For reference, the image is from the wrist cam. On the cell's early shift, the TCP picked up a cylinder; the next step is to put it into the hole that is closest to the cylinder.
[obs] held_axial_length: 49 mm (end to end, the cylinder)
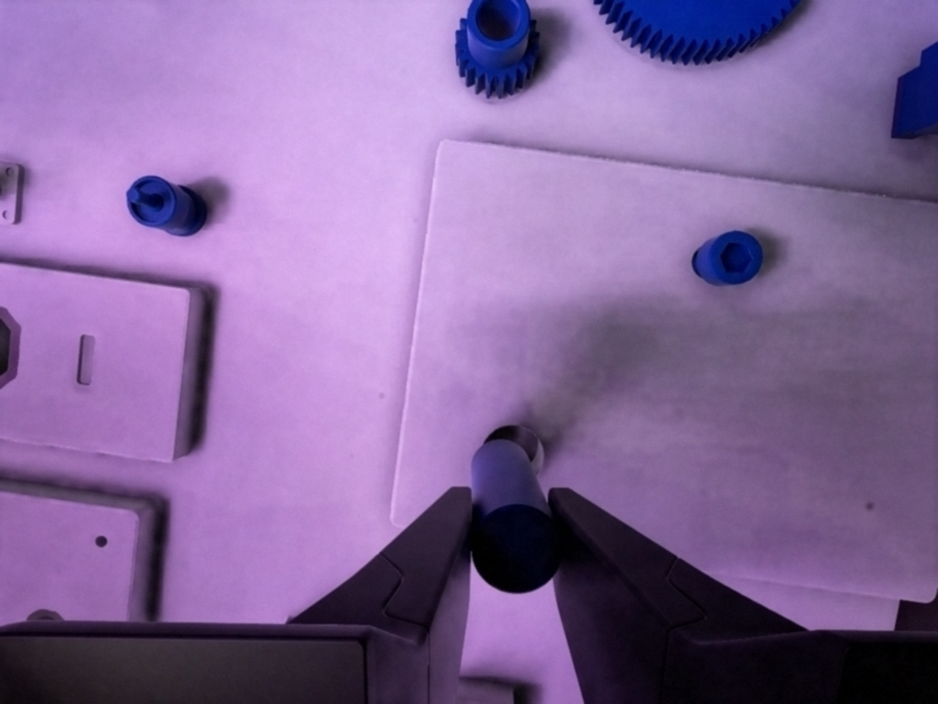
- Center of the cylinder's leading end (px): [500, 468]
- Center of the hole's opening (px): [512, 456]
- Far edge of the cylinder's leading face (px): [505, 497]
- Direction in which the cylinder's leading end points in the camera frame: [0.00, -0.06, 1.00]
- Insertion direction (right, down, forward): [0.02, -0.06, 1.00]
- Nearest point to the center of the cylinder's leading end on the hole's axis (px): [513, 459]
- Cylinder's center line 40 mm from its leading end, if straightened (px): [507, 528]
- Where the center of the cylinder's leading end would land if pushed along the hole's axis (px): [499, 464]
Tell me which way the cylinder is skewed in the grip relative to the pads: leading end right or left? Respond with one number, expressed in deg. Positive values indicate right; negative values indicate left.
0
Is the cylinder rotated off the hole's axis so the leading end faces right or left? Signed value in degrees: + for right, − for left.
-1
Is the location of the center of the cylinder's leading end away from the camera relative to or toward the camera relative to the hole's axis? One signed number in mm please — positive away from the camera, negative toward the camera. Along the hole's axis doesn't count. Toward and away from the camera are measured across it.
2
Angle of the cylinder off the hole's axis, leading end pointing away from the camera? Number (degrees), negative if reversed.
0
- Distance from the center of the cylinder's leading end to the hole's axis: 4 mm
